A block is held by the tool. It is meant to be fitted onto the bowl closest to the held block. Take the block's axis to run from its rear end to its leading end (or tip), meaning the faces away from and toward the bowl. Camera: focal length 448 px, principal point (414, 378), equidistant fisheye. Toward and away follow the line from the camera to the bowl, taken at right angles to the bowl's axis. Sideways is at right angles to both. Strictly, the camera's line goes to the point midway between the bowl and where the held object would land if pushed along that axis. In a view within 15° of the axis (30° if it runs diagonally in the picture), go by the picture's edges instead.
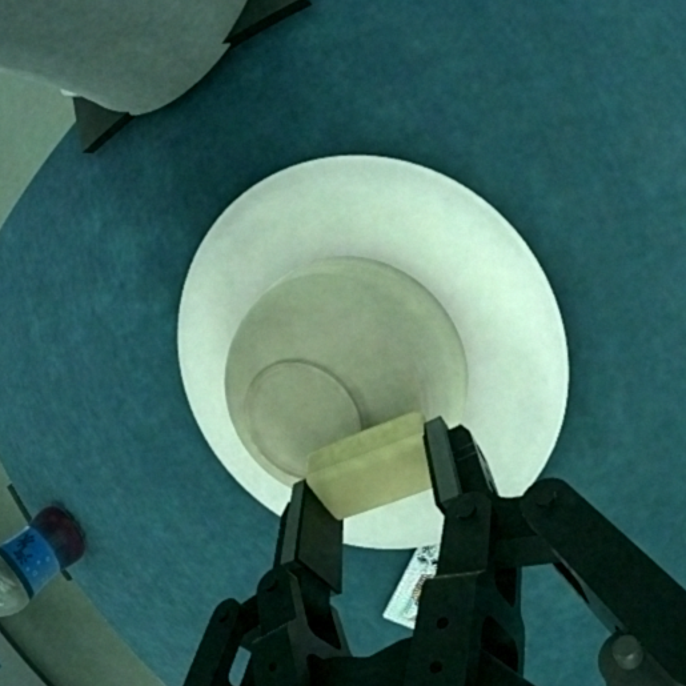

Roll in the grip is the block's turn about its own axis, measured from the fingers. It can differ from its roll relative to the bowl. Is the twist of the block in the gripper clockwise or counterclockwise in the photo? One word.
clockwise
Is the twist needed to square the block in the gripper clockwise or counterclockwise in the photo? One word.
counterclockwise
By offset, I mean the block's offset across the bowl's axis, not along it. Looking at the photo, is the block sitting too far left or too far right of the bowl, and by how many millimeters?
Too far right, 27.4 mm
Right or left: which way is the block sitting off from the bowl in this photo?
right
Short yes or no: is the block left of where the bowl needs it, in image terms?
No
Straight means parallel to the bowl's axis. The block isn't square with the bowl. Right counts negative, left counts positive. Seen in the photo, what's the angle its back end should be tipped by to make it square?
24°
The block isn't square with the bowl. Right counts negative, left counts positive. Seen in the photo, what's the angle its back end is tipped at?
-24°
